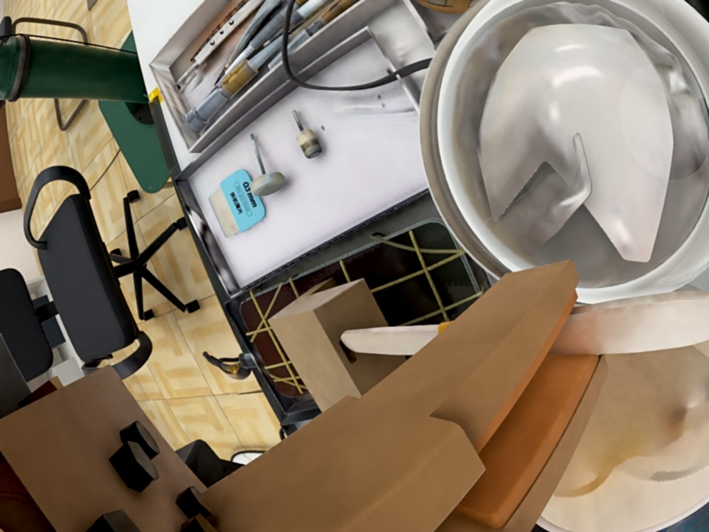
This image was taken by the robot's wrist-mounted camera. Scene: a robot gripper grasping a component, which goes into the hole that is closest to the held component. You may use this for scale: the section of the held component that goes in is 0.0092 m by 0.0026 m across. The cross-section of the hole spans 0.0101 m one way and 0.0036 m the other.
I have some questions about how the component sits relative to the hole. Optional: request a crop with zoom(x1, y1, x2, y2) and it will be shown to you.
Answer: zoom(280, 260, 410, 390)
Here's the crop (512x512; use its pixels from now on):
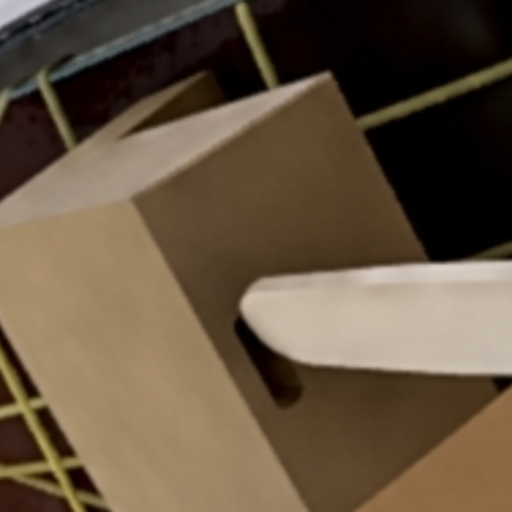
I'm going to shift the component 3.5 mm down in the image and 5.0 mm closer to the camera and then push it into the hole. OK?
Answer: No. That move goes the wrong way. Tilt the component's tail end 3° farther from the camera, pivoting on its leading end. Turn it 9° clockwise, as seen from its tail end. Shift the component 3.5 mm down in the image and 5.0 mm farther from the camera. Then push it straight in.
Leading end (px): (259, 320)
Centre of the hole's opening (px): (269, 358)
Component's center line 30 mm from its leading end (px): (456, 316)
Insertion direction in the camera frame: [-0.52, 0.20, 0.83]
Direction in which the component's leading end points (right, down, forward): [-0.47, 0.19, 0.86]
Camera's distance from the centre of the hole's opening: 13.3 cm
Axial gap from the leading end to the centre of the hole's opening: 6.9 mm
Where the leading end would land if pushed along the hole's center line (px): (221, 322)
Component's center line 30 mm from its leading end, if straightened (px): (473, 308)
